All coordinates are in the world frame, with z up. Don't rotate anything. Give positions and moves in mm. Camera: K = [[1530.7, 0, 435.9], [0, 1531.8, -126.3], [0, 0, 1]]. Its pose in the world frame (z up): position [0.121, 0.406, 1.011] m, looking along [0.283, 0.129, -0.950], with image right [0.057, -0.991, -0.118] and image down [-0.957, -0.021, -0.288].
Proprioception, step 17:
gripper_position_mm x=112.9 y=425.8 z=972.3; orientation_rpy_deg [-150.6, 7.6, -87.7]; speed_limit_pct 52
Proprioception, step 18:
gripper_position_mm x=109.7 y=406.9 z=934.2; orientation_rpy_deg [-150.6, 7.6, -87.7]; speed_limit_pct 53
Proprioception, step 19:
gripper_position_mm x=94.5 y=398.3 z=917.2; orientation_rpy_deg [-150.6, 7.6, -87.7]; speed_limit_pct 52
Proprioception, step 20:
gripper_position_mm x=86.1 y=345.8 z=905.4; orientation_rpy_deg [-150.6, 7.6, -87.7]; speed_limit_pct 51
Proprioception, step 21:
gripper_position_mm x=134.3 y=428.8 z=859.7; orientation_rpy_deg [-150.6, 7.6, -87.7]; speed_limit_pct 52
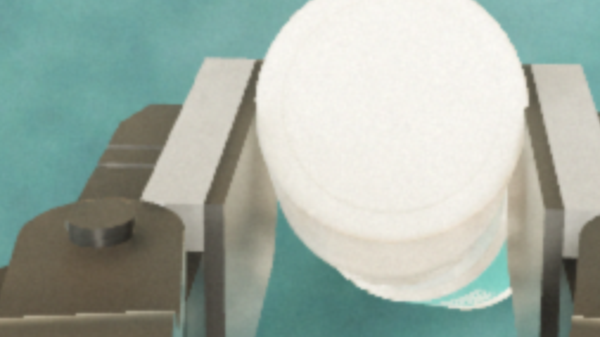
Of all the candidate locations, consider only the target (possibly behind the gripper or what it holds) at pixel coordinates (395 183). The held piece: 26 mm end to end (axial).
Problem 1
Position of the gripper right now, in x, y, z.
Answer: x=134.3 y=428.8 z=859.7
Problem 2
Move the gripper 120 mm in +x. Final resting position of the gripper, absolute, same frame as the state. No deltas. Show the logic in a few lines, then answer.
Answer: Now at x=134.3 y=428.8 z=859.7
Move by x=120.0 y=0.0 z=0.0
x: 134.3 + 120.0 = 254.3
y: 428.8 + 0.0 = 428.8
z: 859.7 + 0.0 = 859.7
So: x=254.3 y=428.8 z=859.7
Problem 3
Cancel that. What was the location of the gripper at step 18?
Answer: x=109.7 y=406.9 z=934.2
